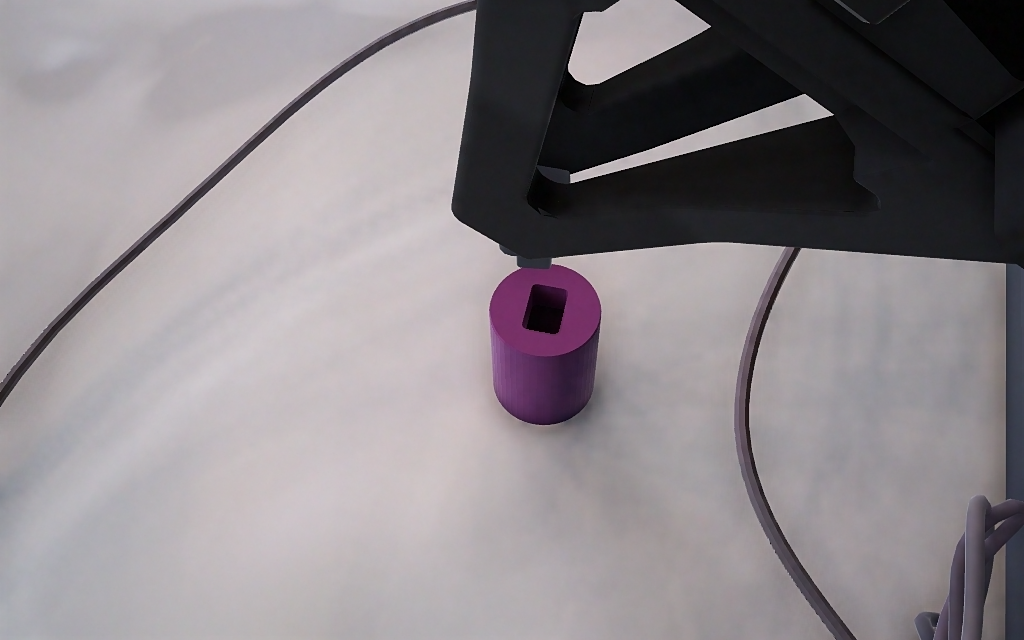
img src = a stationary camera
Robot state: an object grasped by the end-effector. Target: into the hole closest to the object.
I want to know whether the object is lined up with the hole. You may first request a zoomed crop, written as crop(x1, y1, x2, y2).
crop(410, 180, 630, 400)
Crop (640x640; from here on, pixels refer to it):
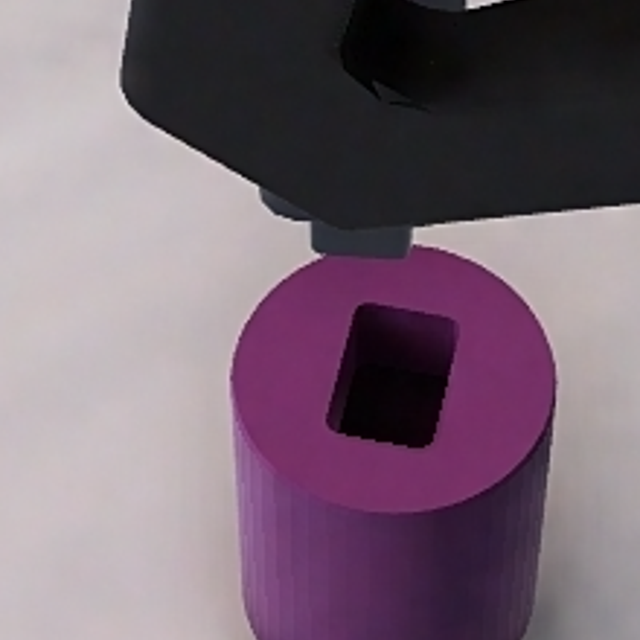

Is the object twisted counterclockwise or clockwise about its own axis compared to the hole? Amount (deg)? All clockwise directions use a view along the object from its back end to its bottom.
7 degrees counterclockwise

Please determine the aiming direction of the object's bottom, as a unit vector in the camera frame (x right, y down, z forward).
[0.02, 0.55, 0.84]

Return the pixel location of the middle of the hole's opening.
(393, 374)

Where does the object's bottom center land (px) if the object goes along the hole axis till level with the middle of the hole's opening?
(364, 426)

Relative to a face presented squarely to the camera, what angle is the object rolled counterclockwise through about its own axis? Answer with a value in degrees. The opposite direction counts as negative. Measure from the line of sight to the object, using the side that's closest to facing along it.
-5

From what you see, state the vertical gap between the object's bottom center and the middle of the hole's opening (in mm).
24.0

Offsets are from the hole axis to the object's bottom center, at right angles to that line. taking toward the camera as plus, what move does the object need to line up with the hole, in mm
-3.8 mm

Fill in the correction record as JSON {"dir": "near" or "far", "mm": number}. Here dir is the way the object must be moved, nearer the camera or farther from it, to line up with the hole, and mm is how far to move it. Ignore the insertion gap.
{"dir": "far", "mm": 3.8}

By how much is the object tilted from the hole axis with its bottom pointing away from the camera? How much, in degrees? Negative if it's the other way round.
-1

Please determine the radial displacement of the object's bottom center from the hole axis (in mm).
4.2
